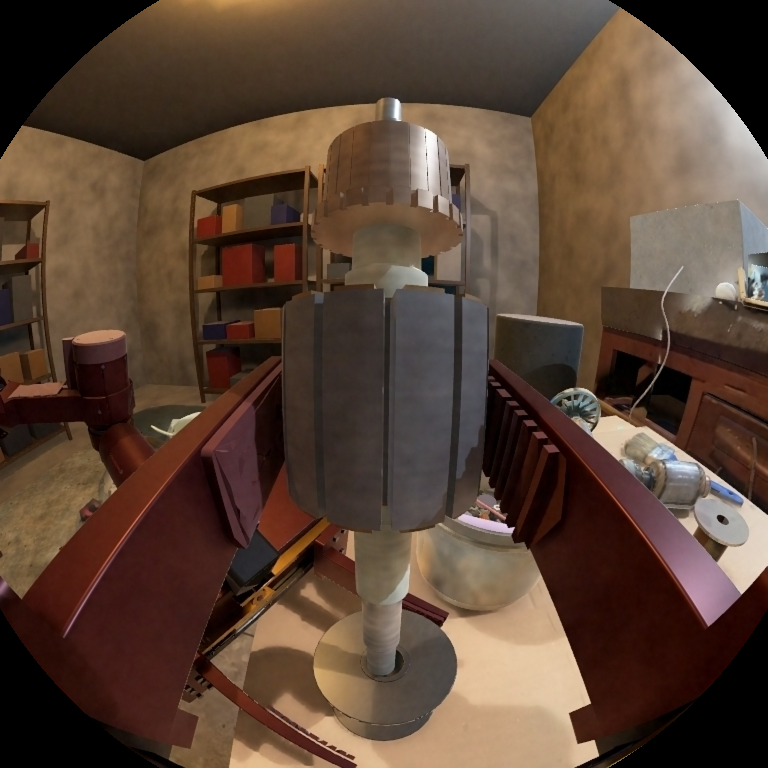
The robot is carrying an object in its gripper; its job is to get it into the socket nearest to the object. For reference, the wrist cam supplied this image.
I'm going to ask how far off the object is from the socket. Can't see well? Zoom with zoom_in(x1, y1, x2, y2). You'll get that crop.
zoom_in(320, 610, 420, 710)
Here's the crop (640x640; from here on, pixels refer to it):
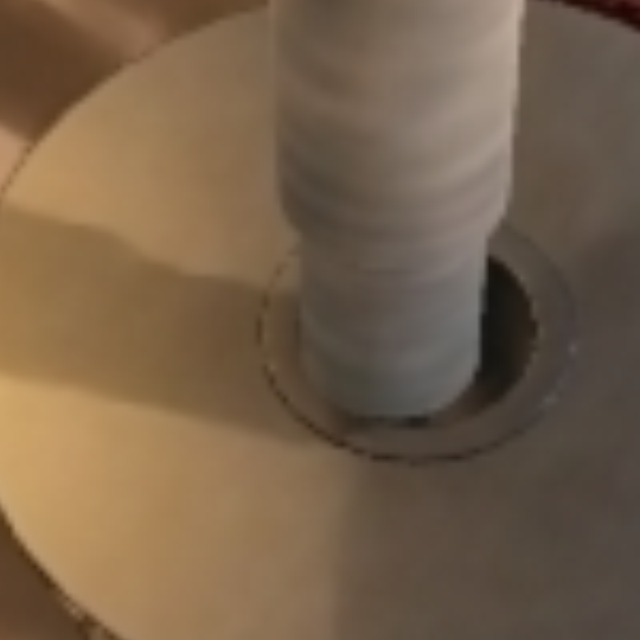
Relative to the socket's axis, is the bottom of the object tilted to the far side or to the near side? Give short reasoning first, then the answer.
If it were straight, the object would be seen about 20° from end-on
It's seen about 32° from end-on
Its top leans 32 - 20 = 12° to the far side, so its bottom points to the near side
So: near side
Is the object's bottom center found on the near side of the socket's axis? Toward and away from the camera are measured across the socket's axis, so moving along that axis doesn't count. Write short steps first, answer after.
Bottom at (390, 362), socket at (418, 328)
Gap along the axis ≈ 2.9 mm
Pushed straight in, it lands at (390, 376)
Its miss has a component of 49.0 px to the near side
Scale that way ≈ 13.87 px/mm
Offset = 49.0 / 13.87 = 3.5 mm
So: yes
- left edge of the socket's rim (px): (301, 324)
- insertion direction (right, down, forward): [-0.01, 0.96, 0.30]
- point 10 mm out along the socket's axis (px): (420, 271)
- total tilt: 12 degrees
